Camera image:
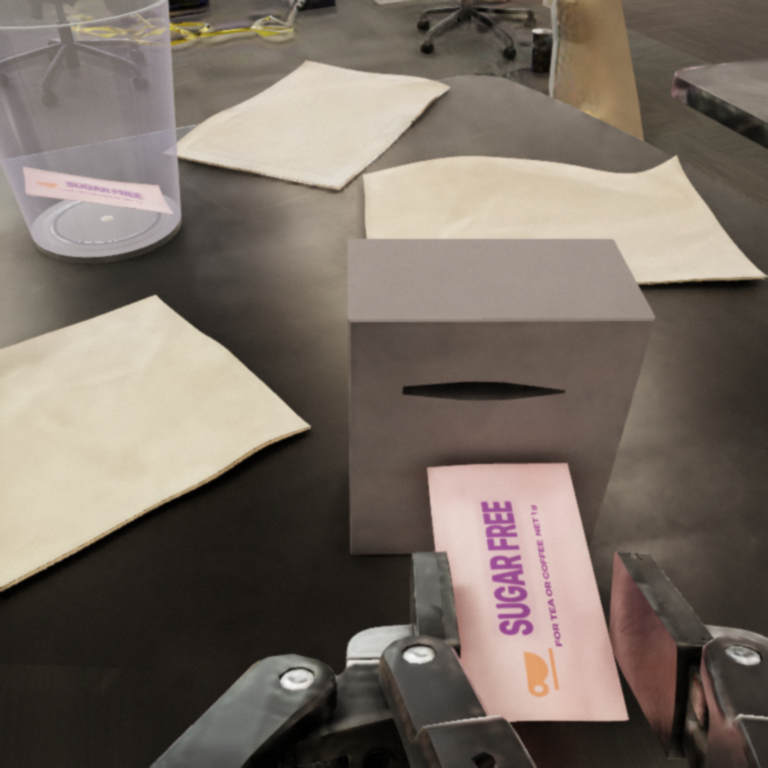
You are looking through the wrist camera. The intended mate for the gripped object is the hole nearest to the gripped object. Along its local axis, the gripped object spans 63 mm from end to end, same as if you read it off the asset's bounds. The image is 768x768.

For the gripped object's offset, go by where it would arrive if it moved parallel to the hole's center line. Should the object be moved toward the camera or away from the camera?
toward the camera
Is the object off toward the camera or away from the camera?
away from the camera
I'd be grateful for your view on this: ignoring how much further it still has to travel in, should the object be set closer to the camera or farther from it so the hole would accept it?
closer
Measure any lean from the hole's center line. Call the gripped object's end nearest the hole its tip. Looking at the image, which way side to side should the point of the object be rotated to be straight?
Left
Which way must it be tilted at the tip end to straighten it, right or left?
left
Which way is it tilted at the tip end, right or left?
right
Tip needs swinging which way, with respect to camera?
Away from the camera.
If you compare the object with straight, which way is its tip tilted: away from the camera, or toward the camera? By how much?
Toward the camera, 8.5 degrees
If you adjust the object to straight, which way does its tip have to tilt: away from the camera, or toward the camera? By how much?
Away from the camera, 8.5 degrees
